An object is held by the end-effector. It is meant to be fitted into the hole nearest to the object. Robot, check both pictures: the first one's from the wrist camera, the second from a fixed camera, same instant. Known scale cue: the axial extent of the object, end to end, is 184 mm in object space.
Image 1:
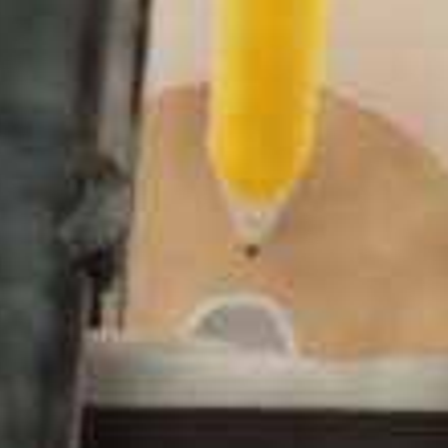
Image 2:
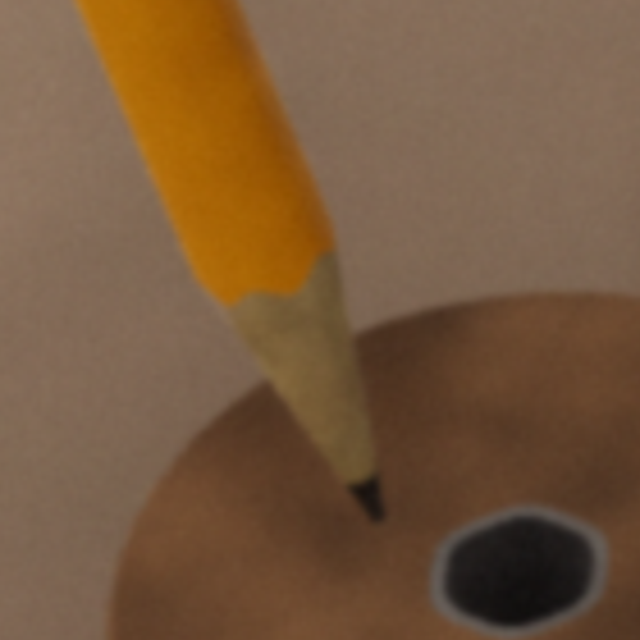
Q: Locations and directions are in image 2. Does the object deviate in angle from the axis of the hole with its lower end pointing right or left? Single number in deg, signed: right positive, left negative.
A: +10
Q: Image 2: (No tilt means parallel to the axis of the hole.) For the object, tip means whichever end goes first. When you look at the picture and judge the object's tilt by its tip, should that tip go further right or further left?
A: The tip should go further left.
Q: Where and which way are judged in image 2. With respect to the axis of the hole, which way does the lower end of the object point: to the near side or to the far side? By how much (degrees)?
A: 5° to the near side
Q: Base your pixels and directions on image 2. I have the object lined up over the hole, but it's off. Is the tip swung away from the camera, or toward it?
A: Toward the camera.
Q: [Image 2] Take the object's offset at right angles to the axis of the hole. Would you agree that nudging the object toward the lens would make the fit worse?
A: No
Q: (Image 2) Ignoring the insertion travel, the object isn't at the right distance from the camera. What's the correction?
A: Bring it closer to the camera.
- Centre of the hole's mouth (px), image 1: x=235, y=357
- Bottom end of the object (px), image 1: x=251, y=253
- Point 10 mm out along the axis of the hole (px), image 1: x=230, y=330
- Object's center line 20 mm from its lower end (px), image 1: x=260, y=135
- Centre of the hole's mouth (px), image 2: x=519, y=571
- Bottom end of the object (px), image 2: x=379, y=520
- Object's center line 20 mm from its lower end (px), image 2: x=254, y=227
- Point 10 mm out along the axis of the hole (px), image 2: x=495, y=431
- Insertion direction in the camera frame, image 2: [0.11, 0.75, 0.65]
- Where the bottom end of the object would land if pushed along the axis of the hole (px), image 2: x=387, y=562
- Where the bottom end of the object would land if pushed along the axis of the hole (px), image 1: x=252, y=262
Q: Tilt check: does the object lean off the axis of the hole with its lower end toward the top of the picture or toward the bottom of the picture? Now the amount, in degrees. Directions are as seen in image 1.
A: 11° down
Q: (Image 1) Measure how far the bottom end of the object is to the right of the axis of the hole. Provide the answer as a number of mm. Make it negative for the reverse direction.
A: +0.8
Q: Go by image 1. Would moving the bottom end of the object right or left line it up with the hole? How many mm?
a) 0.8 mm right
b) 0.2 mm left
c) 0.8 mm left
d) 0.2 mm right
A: c
